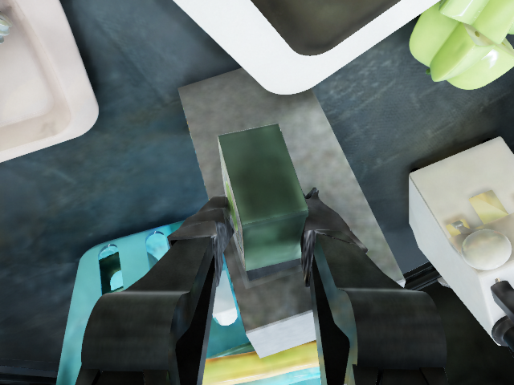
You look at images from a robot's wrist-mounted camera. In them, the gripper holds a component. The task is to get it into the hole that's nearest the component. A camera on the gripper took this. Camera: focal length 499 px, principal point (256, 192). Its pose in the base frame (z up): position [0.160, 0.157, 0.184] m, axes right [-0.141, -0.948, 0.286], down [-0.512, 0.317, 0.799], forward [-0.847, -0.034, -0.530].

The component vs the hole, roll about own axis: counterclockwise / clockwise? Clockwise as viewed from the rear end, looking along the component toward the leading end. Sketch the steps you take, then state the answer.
Across its leading end, its midline runs from (234, 229) to (287, 217)
Matched to the hole, that would run from (234, 230) to (287, 216)
So it's rolled about 2° clockwise
Final answer: Clockwise
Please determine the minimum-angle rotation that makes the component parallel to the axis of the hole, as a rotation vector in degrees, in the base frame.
[0, 2, 7]
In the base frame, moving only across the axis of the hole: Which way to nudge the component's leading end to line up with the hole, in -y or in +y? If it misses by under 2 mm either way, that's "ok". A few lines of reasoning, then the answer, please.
Move right ≈ -0.5 mm, along [0.00, -1.00, 0.04]
Move away from the camera ≈ -0.2 mm, along [0.00, -0.04, -1.00]
y: -0.5 × -1.0 + -0.2 × -0.04 = 0.5 mm
Final answer: ok
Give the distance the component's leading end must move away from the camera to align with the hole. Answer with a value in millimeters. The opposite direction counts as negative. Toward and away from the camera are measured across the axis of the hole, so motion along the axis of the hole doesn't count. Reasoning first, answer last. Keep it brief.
Leading end at (261, 223), hole at (262, 229)
Gap along the axis ≈ 5.3 mm
Pushed straight in, it lands at (262, 229)
Its miss has a component of 0.5 px away from the camera
Scale that way ≈ 2.21 px/mm
Offset = 0.5 / 2.21 = 0.2 mm
Final answer: -0.2
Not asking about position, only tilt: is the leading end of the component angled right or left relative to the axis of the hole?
Left
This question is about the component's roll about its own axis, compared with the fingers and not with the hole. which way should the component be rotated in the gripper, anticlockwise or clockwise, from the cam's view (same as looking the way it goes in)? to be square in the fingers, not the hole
clockwise
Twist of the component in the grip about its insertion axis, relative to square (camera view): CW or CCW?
CCW
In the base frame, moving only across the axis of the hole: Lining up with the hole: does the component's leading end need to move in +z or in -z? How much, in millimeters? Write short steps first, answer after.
Move right ≈ -0.5 mm, along [0.00, -1.00, 0.04]
Move away from the camera ≈ -0.2 mm, along [0.00, -0.04, -1.00]
z: -0.5 × 0.04 + -0.2 × -1.0 = 0.2 mm
Final answer: +z, 0.2 mm
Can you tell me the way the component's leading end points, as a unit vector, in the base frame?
[-0.99, 0.13, -0.04]
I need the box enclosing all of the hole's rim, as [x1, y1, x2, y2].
[222, 182, 305, 282]
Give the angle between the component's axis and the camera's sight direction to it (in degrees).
28 deg
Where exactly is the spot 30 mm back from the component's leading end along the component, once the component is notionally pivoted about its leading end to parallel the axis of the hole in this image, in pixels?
(249, 182)
